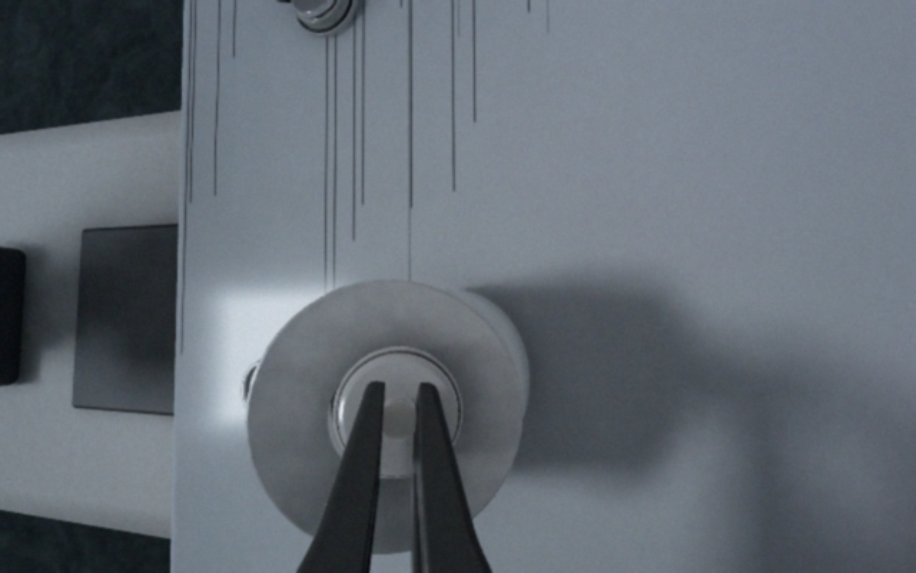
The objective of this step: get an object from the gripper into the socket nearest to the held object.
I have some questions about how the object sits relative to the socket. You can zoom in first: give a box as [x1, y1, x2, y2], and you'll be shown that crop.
[250, 280, 490, 520]
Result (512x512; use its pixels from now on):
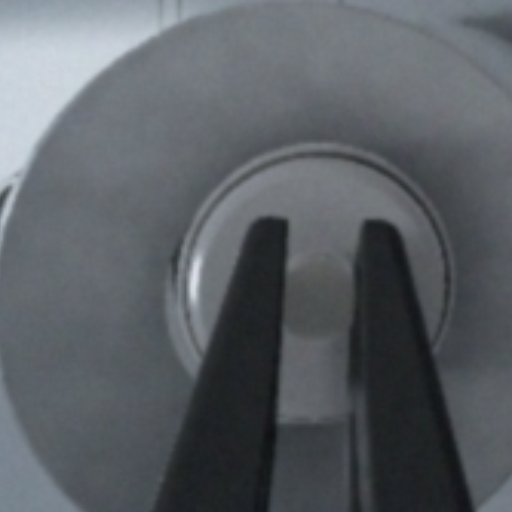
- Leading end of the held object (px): (316, 276)
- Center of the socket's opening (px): (297, 295)
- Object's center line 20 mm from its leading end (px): (318, 307)
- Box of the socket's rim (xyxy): [165, 167, 426, 423]
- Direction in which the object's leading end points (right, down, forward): [-0.11, 0.07, 0.99]
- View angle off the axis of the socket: 15°
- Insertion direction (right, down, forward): [-0.16, -0.03, 0.99]
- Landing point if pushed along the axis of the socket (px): (312, 261)

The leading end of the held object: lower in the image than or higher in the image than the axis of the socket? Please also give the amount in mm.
Higher, 4.0 mm

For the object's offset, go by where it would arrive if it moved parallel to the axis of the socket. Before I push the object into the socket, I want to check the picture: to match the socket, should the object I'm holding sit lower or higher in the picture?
lower

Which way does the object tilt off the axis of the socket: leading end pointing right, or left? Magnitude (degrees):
Right, 3°

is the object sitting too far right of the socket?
yes

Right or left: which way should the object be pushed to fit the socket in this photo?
It should be pushed to the left.

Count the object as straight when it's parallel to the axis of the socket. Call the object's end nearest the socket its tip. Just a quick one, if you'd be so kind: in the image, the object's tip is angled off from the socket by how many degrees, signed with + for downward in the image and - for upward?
+5°
